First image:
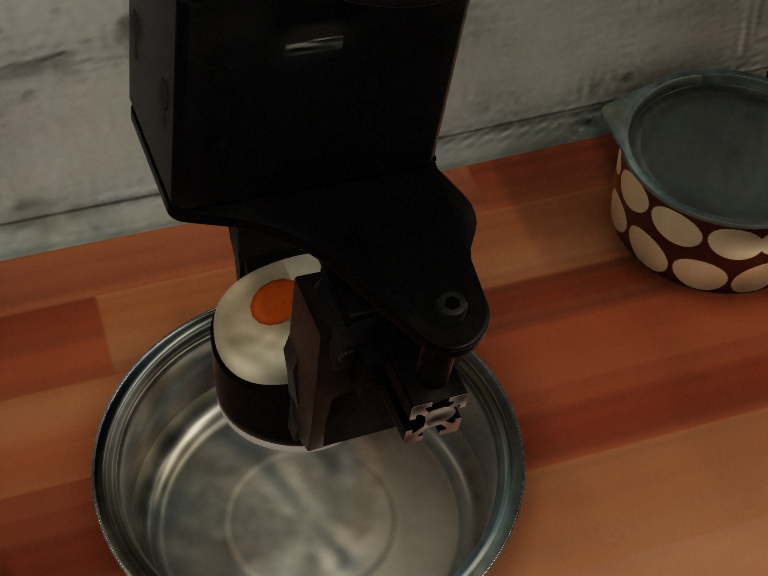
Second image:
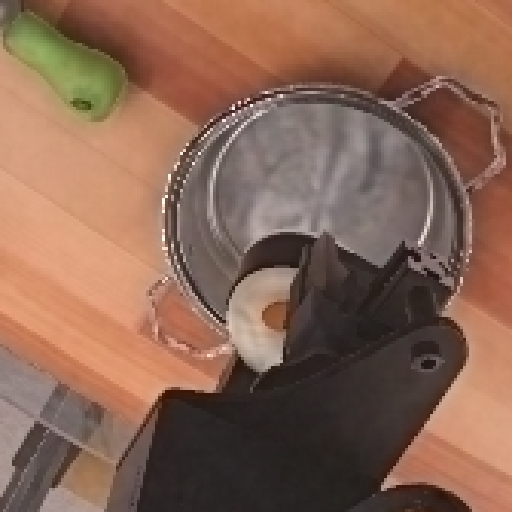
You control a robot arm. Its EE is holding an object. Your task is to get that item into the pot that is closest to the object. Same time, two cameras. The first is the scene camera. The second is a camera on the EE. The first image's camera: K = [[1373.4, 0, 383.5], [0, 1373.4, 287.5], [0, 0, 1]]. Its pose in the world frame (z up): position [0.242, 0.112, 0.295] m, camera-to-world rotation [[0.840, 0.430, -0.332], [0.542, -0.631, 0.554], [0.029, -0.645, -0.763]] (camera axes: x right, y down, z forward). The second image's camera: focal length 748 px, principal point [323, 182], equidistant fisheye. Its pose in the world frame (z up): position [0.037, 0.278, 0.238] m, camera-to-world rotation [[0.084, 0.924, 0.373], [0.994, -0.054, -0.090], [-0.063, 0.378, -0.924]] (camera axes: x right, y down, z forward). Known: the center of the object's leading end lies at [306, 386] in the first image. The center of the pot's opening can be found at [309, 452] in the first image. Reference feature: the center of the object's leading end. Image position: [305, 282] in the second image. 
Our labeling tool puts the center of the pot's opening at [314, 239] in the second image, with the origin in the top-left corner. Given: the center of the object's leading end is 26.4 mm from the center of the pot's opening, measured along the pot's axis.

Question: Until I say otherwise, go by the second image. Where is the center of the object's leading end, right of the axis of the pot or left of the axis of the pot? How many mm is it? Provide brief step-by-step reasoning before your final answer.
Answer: Leading end at [305, 282], pot at [314, 239]
Gap along the axis ≈ 26.4 mm
Pushed straight in, it lands at [312, 239]
Its miss has a component of 2.2 px left
Scale that way ≈ 3.22 px/mm
Offset = 2.2 / 3.22 = 0.7 mm
Answer: Left, 0.7 mm

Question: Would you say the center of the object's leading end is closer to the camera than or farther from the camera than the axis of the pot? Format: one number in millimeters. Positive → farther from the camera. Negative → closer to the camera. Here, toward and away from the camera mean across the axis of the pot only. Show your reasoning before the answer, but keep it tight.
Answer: The second image: leading end at [305, 282], pot at [314, 239]
The first image: leading end at [306, 386], pot at [309, 452]
Let g be the gap along the axis, d the offset away from the second image's camera, and s the offset to the right in the second image
s ≈ -0.7 mm
In the second image it looks 12.1 mm out along the axis: 0.45 g + 0.89 d = 12.1
In the first image it looks 14.0 mm out along the axis: 0.55 g - 0.64 d + 0.54 s = 14.0
Solving: g = 26.4 mm, d = 0.2 mm
Answer: 0.2
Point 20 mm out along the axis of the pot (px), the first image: [308, 401]
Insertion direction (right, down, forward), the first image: [-0.03, 0.65, 0.76]
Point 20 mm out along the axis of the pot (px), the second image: [309, 270]
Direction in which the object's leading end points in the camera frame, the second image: [0.07, -0.39, 0.92]
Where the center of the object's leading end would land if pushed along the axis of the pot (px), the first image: [308, 454]

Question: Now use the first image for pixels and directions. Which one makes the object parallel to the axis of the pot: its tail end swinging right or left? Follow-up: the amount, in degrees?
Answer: 0°
